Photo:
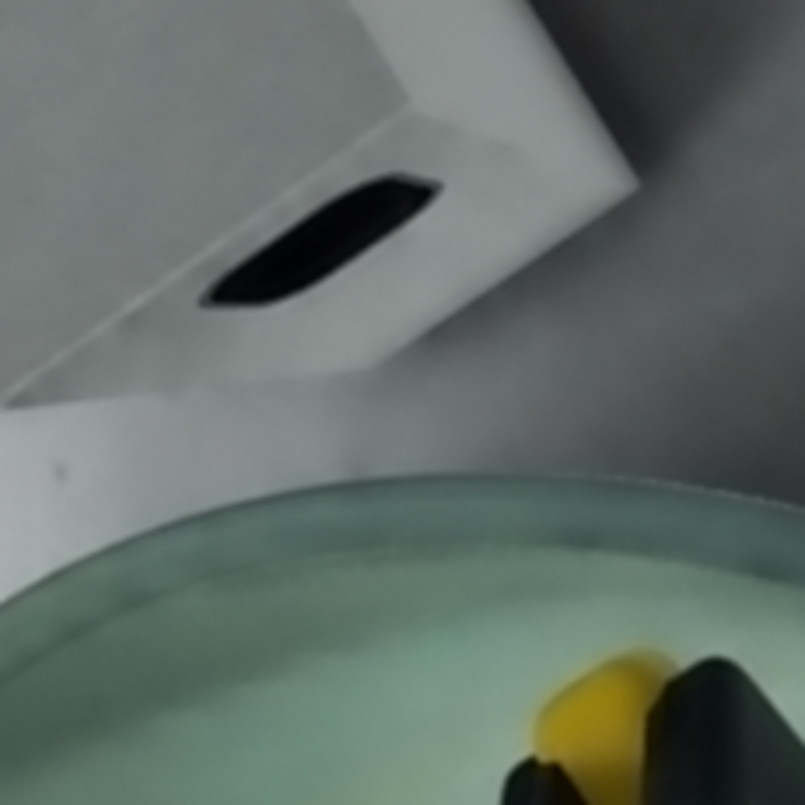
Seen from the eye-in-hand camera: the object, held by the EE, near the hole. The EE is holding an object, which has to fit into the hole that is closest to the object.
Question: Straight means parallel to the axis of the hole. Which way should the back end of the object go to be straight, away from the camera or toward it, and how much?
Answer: Away from the camera, 7 degrees.
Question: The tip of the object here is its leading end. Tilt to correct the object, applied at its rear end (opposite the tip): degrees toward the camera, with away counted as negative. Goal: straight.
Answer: -7°
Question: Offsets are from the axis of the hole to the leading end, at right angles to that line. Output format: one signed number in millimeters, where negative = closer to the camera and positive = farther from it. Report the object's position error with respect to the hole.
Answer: -2.3
